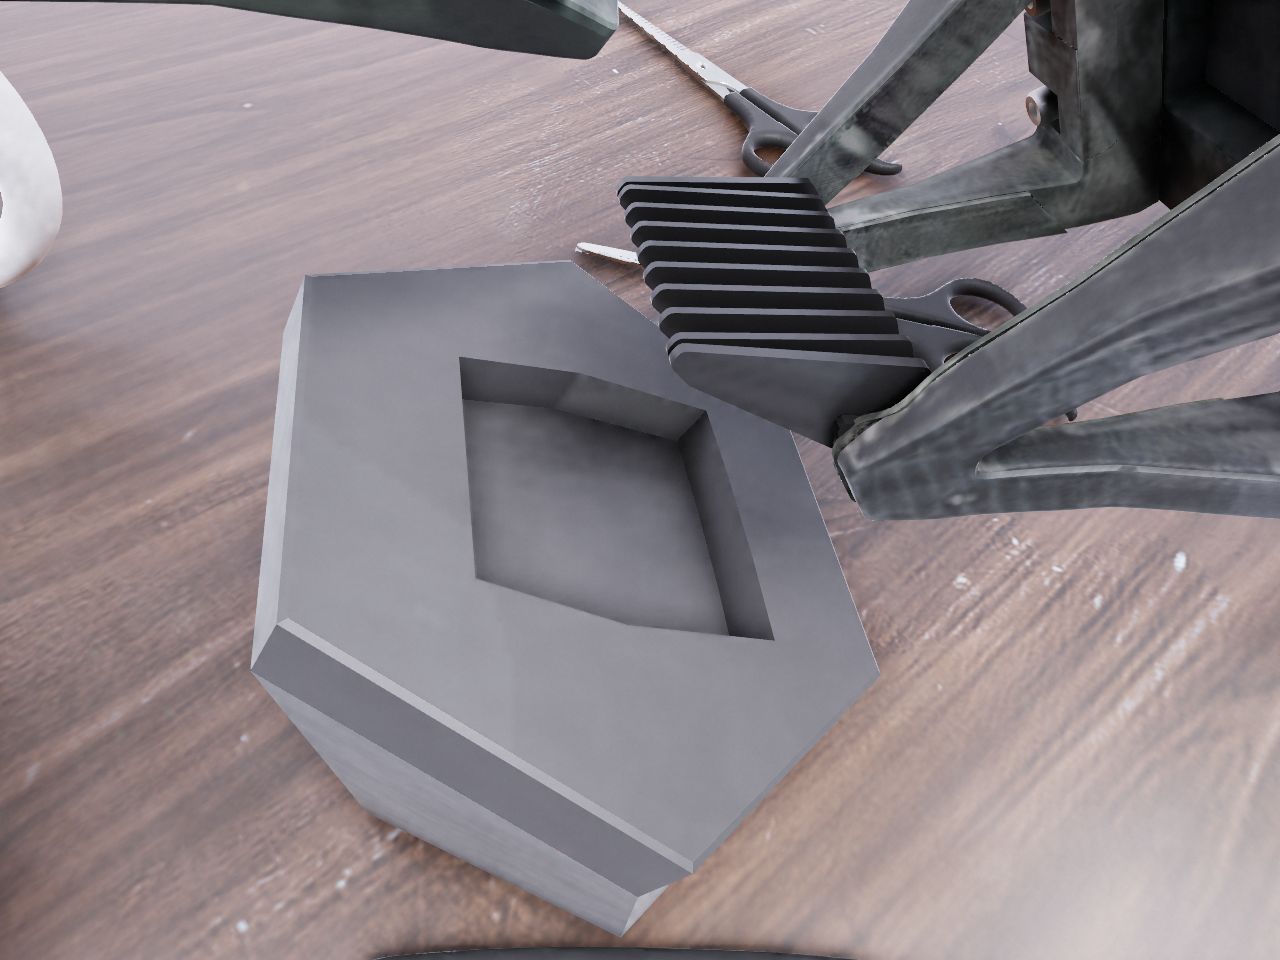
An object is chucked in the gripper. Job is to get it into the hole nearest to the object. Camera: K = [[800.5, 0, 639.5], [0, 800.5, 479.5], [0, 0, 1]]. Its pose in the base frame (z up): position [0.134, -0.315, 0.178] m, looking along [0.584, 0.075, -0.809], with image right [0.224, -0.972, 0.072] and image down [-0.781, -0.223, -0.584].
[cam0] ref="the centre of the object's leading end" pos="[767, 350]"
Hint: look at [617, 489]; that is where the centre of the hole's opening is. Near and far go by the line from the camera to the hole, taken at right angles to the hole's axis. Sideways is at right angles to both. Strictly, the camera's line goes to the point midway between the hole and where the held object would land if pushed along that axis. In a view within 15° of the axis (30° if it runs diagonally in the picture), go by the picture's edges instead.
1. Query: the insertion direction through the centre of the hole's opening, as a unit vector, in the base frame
[-0.19, 0.44, -0.88]
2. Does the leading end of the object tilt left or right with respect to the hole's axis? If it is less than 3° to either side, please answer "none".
none
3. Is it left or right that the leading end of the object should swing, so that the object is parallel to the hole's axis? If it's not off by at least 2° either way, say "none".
none
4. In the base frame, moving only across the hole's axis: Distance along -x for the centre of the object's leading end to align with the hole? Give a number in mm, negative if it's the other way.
+3.2
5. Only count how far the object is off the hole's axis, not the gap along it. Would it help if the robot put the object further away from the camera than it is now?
No
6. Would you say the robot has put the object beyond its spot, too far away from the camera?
Yes
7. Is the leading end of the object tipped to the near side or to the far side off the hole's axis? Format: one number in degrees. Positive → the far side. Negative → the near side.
-7.3
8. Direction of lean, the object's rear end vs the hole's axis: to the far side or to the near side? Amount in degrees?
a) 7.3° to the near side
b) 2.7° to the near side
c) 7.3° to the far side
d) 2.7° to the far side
c
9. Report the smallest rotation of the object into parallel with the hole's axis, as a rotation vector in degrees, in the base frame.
[-4, -6, -2]
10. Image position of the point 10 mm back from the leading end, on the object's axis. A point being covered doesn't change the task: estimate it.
[813, 303]
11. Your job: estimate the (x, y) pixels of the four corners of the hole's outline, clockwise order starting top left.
[457, 336], [708, 411], [777, 641], [477, 608]
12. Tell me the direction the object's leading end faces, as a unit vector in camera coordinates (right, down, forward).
[-0.60, 0.60, 0.53]
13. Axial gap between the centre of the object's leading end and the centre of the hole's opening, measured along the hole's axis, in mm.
37.4 mm
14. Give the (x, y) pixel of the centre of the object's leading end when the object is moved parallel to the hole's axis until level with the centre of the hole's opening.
[637, 485]
